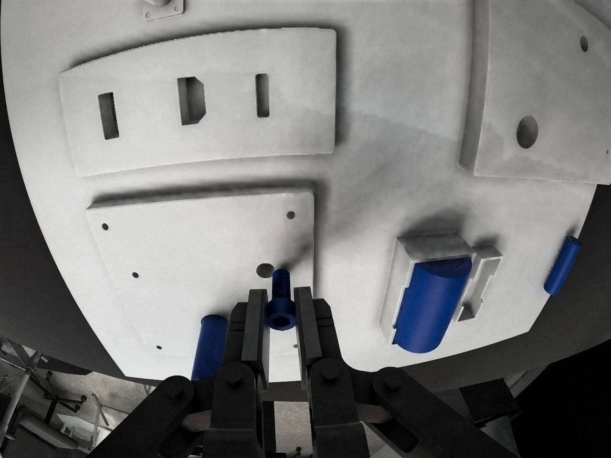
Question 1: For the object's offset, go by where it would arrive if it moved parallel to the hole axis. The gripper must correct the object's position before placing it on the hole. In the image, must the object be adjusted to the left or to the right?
To the left

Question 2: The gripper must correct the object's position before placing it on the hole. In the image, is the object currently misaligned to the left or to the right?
To the right

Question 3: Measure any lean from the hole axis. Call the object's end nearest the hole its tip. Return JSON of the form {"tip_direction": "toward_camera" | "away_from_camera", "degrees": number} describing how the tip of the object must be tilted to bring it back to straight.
{"tip_direction": "away_from_camera", "degrees": 5}
